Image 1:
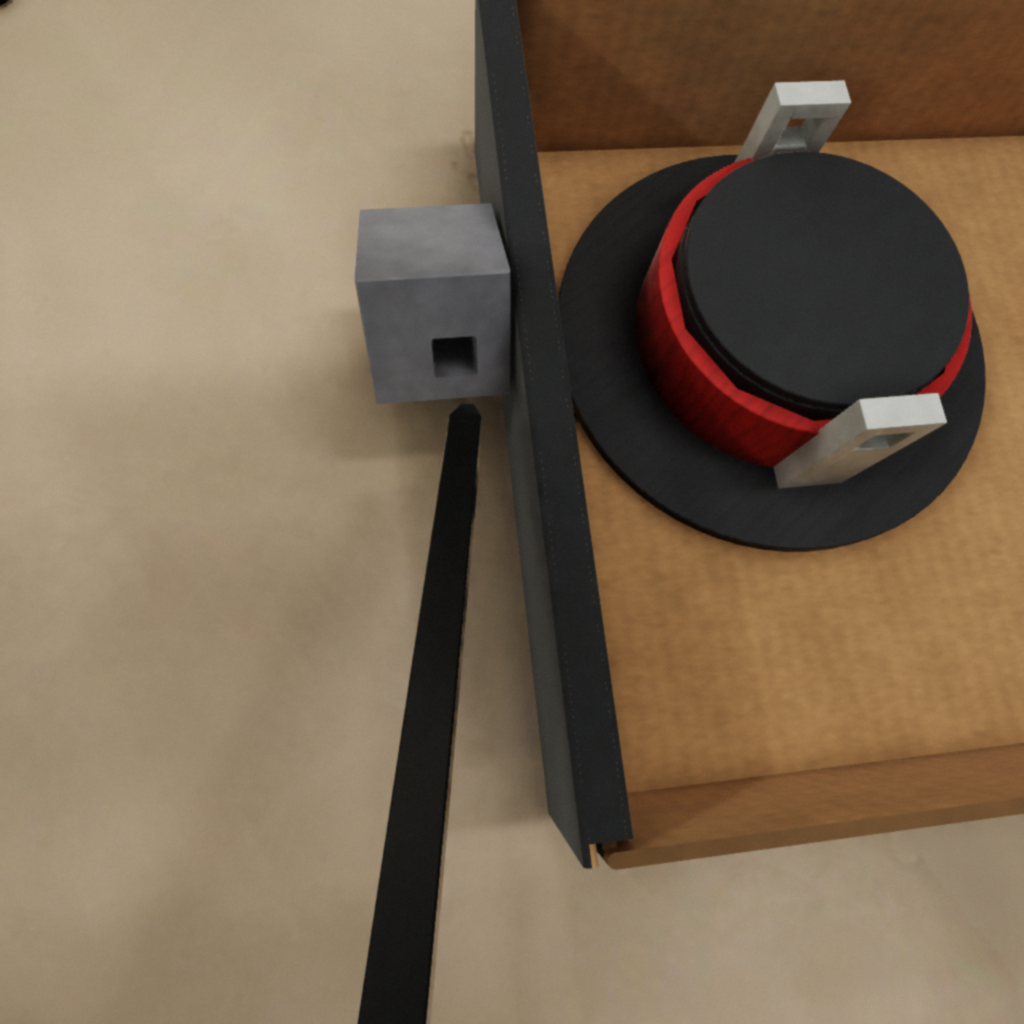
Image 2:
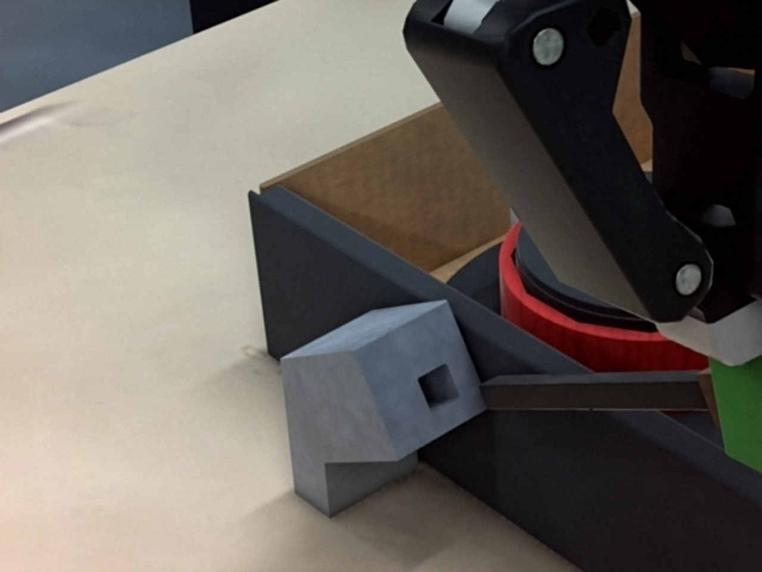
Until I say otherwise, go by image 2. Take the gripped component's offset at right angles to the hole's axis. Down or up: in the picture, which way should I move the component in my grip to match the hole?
up
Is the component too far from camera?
Yes
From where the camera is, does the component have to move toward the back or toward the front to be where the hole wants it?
front
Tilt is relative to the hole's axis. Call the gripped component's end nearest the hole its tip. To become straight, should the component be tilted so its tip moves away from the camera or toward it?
It should be tilted so its tip moves toward the camera.
